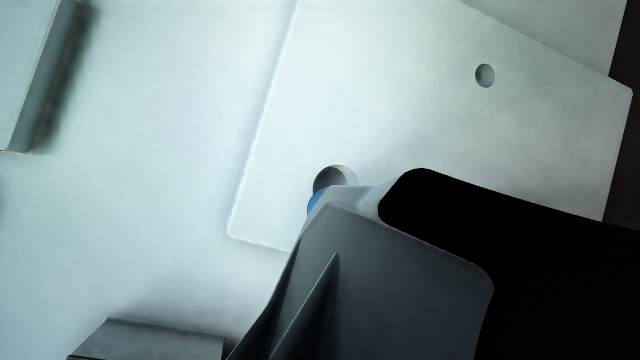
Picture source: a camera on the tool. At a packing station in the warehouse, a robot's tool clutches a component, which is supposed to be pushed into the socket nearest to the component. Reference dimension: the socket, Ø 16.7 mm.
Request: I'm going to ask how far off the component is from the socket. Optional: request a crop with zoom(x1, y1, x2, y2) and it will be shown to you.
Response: zoom(280, 130, 420, 270)
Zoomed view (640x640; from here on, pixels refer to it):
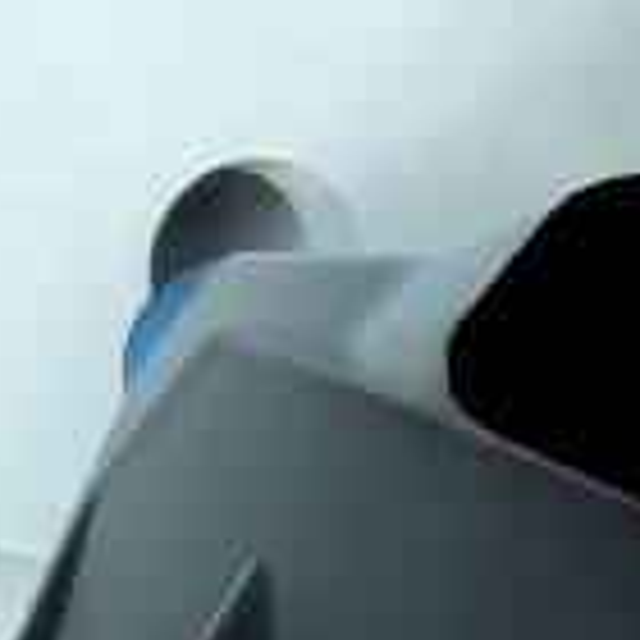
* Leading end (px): [227, 366]
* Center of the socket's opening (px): [261, 272]
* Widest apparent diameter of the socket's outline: 227 px
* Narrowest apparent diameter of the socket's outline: 215 px
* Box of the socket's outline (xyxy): [150, 158, 368, 385]
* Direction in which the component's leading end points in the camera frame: [-0.21, -0.05, 0.98]
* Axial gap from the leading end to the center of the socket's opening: 1 mm
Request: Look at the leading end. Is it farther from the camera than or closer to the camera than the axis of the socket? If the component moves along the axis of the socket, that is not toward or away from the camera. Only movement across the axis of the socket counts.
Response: Closer
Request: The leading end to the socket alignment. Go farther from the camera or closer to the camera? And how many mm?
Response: Farther, 1 mm
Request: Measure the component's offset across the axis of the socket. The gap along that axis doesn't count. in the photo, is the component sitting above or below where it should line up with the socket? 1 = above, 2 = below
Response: 2
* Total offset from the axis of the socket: 7 mm
